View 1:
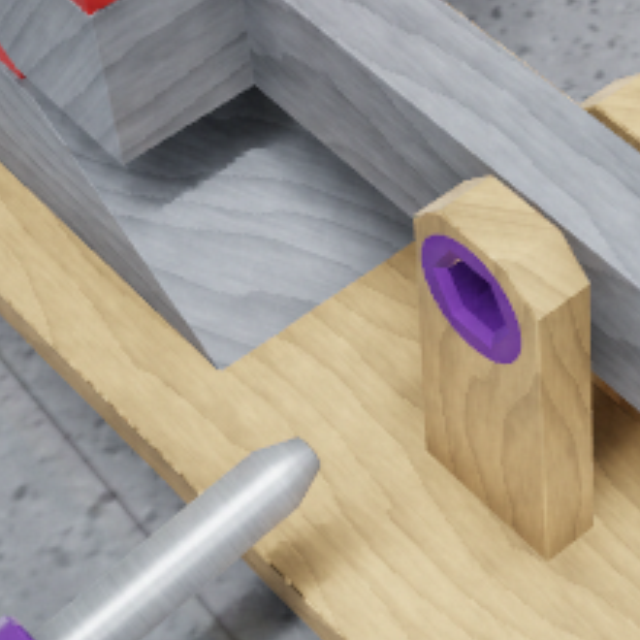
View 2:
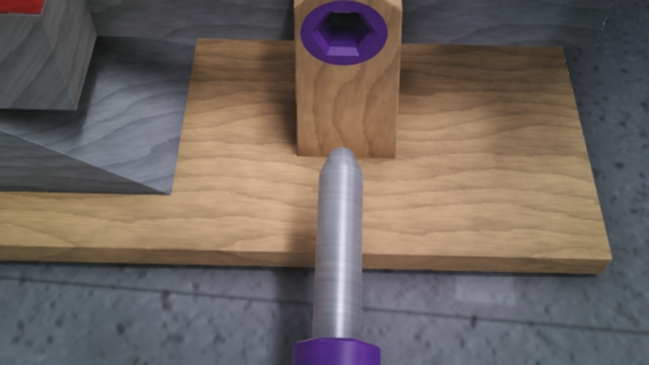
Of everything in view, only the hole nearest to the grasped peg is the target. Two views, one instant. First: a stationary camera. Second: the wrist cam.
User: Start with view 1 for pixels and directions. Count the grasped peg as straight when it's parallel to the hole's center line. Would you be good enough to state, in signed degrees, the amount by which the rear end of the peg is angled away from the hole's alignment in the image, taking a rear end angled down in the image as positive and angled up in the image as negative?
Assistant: +5°

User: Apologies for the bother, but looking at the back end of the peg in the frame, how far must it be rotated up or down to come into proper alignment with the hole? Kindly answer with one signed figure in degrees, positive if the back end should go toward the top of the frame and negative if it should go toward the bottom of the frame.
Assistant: +5°

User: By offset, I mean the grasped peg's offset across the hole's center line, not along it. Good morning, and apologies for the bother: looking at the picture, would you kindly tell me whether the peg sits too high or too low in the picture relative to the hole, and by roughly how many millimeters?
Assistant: Too low, by 3.3 mm

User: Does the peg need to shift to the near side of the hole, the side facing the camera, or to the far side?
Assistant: near

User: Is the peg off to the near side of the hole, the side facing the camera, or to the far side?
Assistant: far

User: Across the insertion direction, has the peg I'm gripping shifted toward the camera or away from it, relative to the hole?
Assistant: It has shifted away from the camera.

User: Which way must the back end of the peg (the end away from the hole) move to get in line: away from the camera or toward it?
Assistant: Toward it

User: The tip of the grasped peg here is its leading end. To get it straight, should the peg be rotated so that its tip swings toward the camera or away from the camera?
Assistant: Away from the camera

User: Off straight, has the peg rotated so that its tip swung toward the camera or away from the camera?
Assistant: Toward the camera
